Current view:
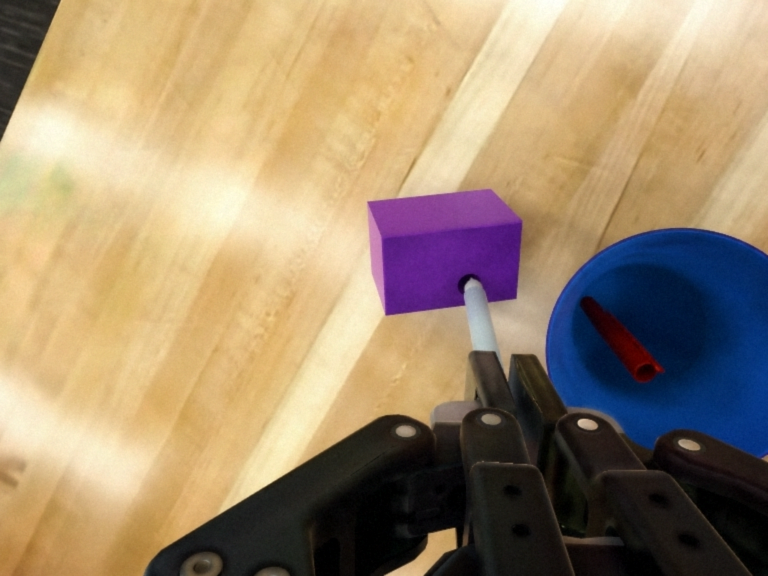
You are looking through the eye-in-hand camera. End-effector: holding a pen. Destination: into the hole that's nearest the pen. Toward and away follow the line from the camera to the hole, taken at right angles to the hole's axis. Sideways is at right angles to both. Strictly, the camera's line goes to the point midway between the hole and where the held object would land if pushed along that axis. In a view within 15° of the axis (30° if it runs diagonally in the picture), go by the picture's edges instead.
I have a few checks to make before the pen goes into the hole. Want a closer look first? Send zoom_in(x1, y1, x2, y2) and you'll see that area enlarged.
zoom_in(420, 230, 520, 330)
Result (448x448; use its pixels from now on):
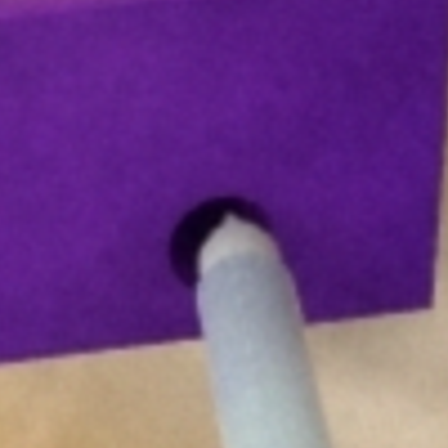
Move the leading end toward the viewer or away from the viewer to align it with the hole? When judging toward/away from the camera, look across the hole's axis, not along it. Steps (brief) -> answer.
Leading end at (229, 216), hole at (221, 245)
Gap along the axis ≈ 6.9 mm
Pushed straight in, it lands at (207, 180)
Its miss has a component of 62.2 px toward the viewer
Scale that way ≈ 9.23 px/mm
Offset = 62.2 / 9.23 = 6.7 mm
Answer: away
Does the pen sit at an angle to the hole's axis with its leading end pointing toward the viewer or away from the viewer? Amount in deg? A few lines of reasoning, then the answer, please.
Leading end at (229, 216)
30 mm back along its center line: (267, 395)
If it were straight, that would be at (343, 393)
The difference has a component of 33.2 px toward the viewer
At about 10.28 px/mm, that's 33.2 / 10.28 = 3.2 mm
Its tail end leans asin(3.2 / 30) = 6° that way, so its leading end points away from the viewer
Answer: away, 6°
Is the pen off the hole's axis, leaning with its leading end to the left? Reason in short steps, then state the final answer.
Leading end at (229, 216)
30 mm back along its center line: (267, 395)
If it were straight, that would be at (343, 393)
The difference has a component of 65.4 px to the left
At about 12.91 px/mm, that's 65.4 / 12.91 = 5.1 mm
Its tail end leans asin(5.1 / 30) = 10° that way, so its leading end points to the right
Answer: no
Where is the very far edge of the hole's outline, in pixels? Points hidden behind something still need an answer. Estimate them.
(246, 283)
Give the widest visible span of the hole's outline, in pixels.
111 px
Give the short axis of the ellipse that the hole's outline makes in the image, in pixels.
91 px
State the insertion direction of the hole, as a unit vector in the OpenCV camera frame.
[-0.17, -0.48, 0.86]
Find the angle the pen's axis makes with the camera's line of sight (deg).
28°
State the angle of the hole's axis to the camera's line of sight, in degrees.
34°
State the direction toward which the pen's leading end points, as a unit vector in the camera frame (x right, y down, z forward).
[0.03, -0.48, 0.88]
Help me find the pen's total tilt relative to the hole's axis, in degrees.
12°
